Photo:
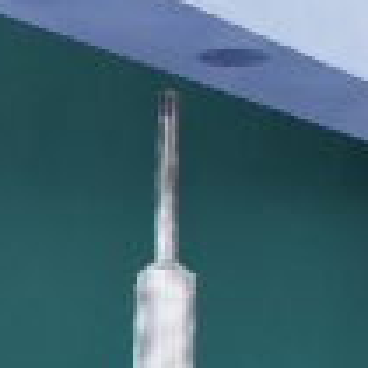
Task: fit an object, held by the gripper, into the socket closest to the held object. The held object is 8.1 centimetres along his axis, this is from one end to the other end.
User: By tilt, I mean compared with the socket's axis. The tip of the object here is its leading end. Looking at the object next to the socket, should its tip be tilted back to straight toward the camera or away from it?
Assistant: Its tip should be tilted back toward the camera.
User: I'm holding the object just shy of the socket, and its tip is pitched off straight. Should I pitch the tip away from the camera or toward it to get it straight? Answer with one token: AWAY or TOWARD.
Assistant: TOWARD
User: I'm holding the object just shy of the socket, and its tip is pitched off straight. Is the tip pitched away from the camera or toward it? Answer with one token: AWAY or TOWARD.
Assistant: AWAY
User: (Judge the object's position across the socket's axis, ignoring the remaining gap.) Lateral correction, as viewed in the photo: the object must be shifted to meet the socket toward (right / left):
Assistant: Right
